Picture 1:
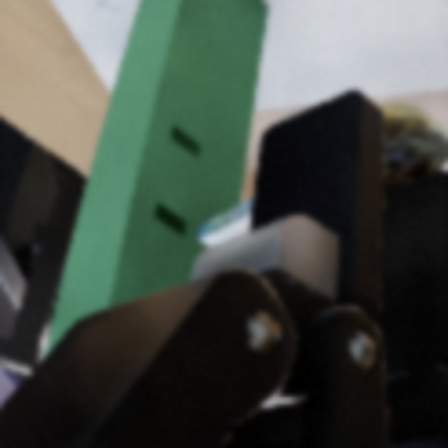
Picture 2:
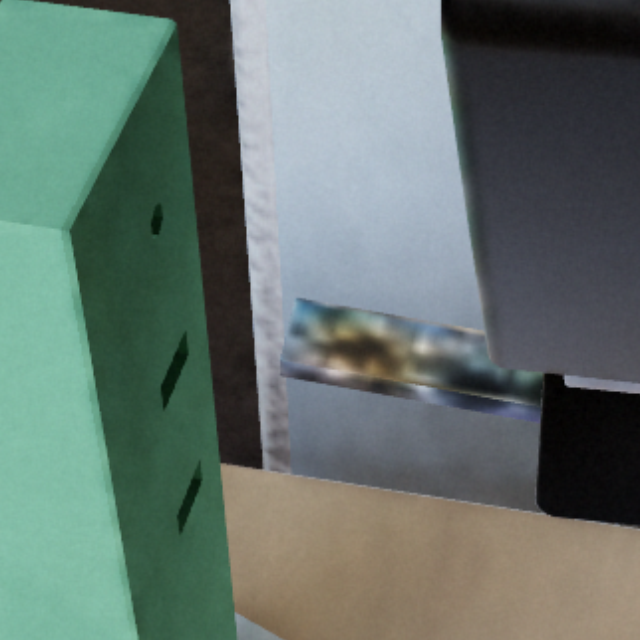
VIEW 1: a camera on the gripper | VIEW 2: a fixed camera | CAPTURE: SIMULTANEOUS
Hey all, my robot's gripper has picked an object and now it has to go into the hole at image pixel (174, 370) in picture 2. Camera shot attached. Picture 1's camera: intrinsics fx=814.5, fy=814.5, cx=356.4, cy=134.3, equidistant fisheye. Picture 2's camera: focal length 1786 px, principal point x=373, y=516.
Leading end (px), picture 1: x=212, y=239
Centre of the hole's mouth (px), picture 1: x=170, y=219
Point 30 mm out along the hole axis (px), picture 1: x=279, y=179
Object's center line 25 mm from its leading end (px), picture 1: x=307, y=190
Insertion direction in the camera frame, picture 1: [-0.83, 0.32, 0.45]
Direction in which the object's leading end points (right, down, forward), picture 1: [-0.80, 0.42, 0.43]
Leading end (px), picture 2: x=286, y=336
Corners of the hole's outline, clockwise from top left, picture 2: x=185, y=328, x=188, y=354, x=163, y=412, x=160, y=387
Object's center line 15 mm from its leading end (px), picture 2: x=426, y=362
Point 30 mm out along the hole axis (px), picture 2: x=440, y=413
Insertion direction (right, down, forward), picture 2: [-0.97, -0.17, 0.15]
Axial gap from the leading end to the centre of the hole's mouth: 13.3 mm
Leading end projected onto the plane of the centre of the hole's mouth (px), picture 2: x=166, y=317
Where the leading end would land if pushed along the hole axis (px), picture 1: x=166, y=254

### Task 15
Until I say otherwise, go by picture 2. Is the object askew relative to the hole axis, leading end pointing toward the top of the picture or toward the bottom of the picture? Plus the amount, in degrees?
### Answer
1.4° up

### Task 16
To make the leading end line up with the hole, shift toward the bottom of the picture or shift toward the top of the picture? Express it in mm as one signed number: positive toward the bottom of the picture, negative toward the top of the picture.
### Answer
5.5

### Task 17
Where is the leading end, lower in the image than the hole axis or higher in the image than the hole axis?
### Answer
Higher

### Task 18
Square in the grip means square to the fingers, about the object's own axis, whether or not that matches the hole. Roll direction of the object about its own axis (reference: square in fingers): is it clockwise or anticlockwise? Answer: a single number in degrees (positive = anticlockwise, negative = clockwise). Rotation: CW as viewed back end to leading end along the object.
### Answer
9.4

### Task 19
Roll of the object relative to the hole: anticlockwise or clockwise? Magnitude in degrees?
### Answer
9.9° anticlockwise

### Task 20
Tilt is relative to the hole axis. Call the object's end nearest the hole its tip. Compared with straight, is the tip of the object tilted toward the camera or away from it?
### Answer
The tip is tilted 6.3° toward the camera.

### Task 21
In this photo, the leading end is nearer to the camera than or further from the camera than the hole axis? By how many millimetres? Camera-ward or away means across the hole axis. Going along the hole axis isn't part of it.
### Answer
6.5 mm nearer

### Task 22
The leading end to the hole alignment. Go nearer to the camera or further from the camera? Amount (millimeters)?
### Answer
6.5 mm further

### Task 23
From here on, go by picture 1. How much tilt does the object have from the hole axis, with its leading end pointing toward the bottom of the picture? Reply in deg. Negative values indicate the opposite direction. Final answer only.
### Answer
6.4

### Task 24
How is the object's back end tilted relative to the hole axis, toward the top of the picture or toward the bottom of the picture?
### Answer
Up
